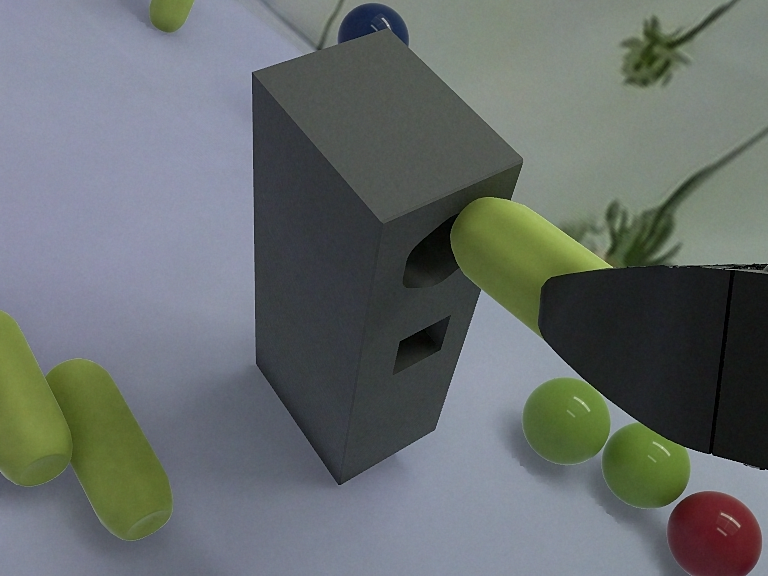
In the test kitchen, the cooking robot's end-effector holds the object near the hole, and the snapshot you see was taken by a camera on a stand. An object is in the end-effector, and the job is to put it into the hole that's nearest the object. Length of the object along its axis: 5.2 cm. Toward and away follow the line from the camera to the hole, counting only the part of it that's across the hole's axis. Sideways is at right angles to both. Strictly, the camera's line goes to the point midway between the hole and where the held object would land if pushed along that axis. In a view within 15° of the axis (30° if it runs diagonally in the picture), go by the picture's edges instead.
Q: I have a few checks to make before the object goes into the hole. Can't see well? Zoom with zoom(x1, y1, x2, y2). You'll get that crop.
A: zoom(320, 80, 590, 350)
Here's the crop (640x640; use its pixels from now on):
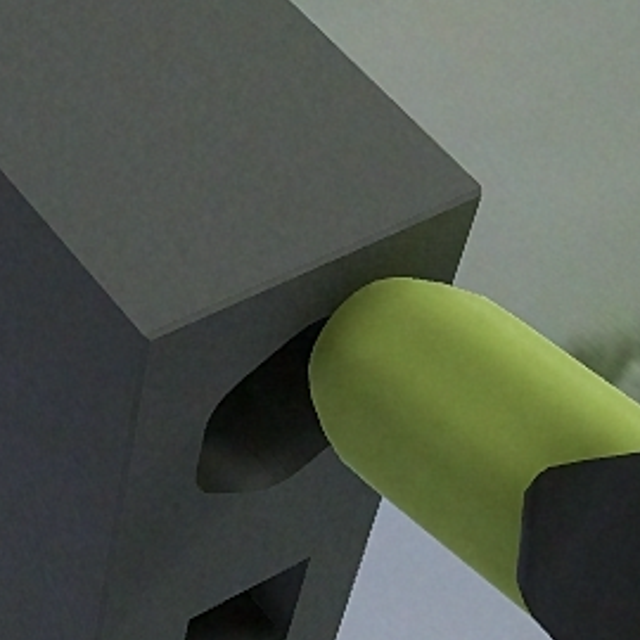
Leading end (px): [357, 336]
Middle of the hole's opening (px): [298, 405]
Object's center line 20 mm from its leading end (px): [506, 450]
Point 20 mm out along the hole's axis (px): [423, 546]
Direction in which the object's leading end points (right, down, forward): [-0.63, -0.56, 0.53]
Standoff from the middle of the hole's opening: 1.0 mm
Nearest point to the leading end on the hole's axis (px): [304, 412]
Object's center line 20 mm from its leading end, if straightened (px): [489, 477]
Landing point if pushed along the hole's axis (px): [350, 329]

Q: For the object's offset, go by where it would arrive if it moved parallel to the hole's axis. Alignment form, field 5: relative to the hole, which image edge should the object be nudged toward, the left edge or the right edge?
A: Left edge

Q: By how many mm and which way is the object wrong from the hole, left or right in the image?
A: 8.8 mm right

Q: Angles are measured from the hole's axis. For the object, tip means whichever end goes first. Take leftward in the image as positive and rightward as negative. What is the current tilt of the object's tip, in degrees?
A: 8°

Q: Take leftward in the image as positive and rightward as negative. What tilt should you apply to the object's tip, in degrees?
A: -8°

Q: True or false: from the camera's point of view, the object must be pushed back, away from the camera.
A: True

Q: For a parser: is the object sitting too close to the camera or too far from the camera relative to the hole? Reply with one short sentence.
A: It is too close to the camera.

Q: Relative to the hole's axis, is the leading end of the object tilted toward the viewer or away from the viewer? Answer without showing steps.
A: Away

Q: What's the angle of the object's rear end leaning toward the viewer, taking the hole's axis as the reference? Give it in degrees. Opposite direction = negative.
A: 4
